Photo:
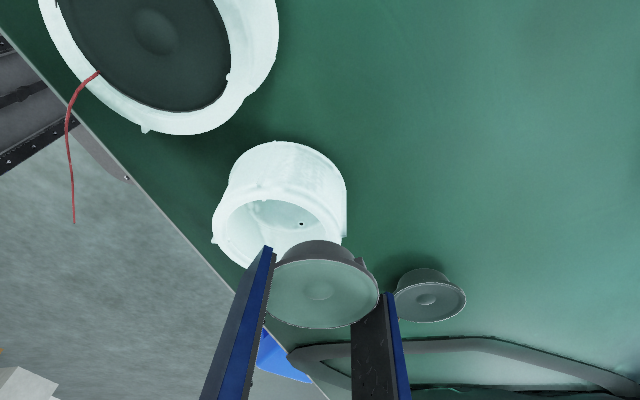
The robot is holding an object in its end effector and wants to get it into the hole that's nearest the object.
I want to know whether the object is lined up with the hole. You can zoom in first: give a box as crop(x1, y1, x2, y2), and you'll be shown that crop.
crop(160, 60, 500, 400)
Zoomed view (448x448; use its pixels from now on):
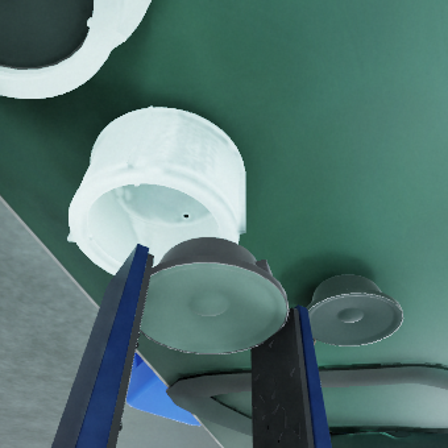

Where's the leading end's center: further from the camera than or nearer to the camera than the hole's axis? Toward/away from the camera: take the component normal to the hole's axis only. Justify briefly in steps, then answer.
Leading end at (209, 266), hole at (153, 236)
Gap along the axis ≈ 7.8 mm
Pushed straight in, it lands at (210, 249)
Its miss has a component of 3.7 px further from the camera
Scale that way ≈ 1.8 px/mm
Offset = 3.7 / 1.8 = 2.1 mm
=> further

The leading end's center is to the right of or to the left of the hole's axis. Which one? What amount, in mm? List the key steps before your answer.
Leading end at (209, 266), hole at (153, 236)
Gap along the axis ≈ 7.8 mm
Pushed straight in, it lands at (210, 249)
Its miss has a component of 58.6 px to the right
Scale that way ≈ 2.7 px/mm
Offset = 58.6 / 2.7 = 21.7 mm
=> right, 21.7 mm

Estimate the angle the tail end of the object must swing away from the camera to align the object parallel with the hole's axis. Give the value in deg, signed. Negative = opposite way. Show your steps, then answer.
If it were straight, the object would be seen about 52° from end-on
It's seen about 51° from end-on
Its tail end leans 52 - 51 = 1° nearer to the camera, so its leading end points further from the camera
=> 1

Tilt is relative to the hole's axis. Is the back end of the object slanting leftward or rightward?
It slants rightward.

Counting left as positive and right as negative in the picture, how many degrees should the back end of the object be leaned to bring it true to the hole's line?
2°
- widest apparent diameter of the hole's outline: 137 px
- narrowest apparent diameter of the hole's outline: 91 px
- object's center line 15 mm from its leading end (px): (208, 302)
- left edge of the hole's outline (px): (85, 226)
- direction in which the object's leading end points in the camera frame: [0.02, -0.63, 0.78]
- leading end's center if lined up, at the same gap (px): (149, 253)
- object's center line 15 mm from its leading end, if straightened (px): (206, 302)
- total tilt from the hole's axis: 3°
